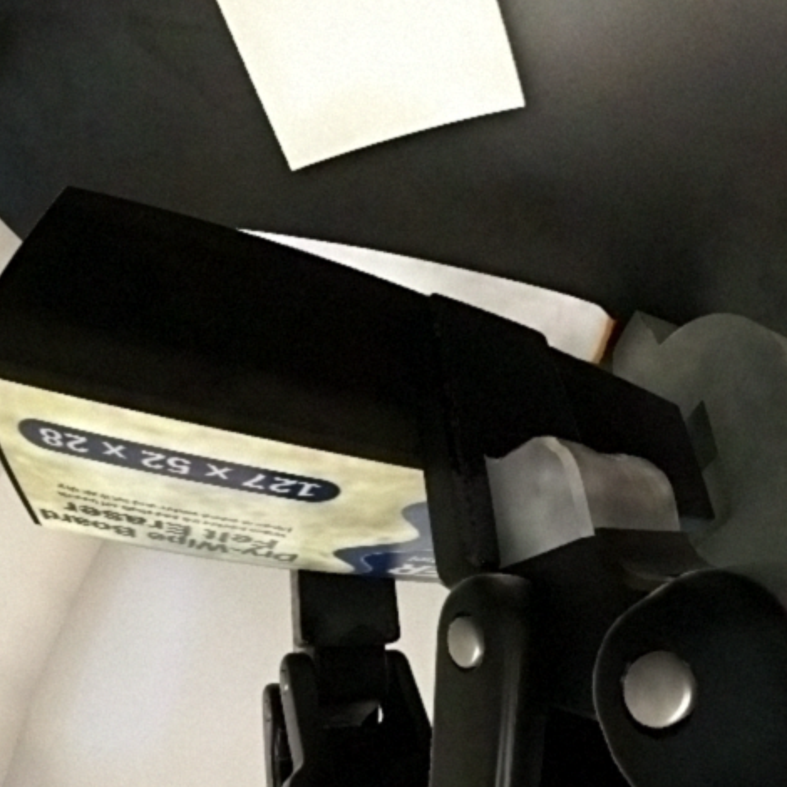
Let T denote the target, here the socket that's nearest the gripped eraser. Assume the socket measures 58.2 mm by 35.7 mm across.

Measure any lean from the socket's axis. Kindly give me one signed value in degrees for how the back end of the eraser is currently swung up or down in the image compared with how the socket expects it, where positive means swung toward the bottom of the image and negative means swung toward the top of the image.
+2°
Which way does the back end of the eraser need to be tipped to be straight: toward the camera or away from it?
The back end needs to be tipped away from the camera.
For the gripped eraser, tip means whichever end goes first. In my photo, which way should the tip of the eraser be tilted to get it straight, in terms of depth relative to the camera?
Toward the camera
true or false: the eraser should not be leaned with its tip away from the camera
true
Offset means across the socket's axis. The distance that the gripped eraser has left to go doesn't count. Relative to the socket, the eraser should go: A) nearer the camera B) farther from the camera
B
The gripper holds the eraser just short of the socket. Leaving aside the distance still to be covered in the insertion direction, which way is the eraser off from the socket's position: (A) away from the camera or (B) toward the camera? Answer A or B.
B
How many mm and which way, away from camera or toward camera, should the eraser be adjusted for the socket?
3 mm away from the camera.
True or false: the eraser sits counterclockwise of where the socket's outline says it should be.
False.
